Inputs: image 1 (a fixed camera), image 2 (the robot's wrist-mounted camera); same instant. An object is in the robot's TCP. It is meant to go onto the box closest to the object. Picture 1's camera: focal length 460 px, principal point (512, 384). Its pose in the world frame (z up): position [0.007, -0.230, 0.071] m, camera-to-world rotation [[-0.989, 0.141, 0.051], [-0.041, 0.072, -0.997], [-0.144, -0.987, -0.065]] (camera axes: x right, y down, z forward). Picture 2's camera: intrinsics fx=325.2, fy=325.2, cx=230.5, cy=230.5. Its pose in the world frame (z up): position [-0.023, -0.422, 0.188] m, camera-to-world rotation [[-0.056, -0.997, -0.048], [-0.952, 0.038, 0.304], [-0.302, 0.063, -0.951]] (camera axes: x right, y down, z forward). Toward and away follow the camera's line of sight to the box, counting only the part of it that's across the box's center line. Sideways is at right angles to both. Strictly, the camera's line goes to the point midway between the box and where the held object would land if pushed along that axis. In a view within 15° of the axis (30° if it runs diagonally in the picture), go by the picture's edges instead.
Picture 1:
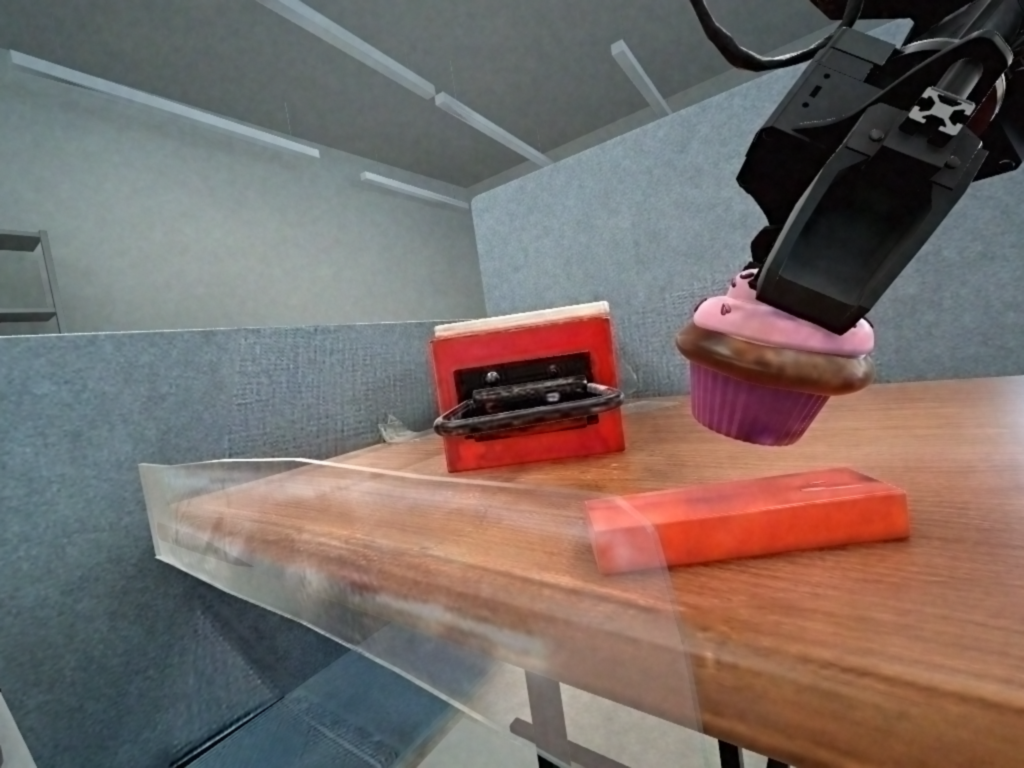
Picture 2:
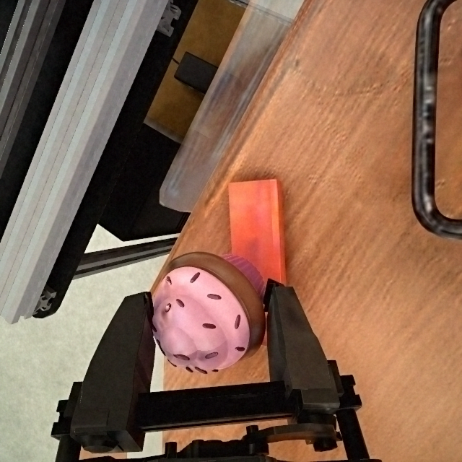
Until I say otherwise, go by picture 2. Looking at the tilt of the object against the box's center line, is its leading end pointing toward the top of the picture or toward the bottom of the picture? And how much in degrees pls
Up, 15°
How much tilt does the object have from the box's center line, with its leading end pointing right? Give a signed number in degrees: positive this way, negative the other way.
13
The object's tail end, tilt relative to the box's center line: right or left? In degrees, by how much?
Left, 13°
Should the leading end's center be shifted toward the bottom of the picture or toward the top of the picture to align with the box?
Up
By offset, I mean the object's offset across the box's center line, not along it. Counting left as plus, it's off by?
3.8 mm
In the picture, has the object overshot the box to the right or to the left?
It has overshot to the left.
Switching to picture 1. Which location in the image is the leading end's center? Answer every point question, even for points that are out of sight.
(742, 426)
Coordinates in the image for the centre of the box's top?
(729, 495)
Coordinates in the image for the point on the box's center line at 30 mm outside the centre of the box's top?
(718, 404)
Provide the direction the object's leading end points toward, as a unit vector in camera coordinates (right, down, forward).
[-0.11, 0.95, 0.31]
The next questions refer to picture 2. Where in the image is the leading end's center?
(237, 282)
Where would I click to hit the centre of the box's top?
(256, 264)
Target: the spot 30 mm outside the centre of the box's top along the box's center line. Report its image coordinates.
(241, 274)
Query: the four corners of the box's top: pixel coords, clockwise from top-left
(227, 182), (277, 178), (285, 348), (236, 344)
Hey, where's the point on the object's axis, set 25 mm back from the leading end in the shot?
(209, 308)
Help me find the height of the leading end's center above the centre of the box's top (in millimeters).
22.8 mm
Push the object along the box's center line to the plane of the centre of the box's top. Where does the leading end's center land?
(249, 273)
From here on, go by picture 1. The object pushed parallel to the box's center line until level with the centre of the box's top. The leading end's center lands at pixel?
(750, 497)
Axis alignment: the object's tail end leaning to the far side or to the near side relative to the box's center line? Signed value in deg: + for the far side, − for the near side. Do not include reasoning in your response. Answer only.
-8
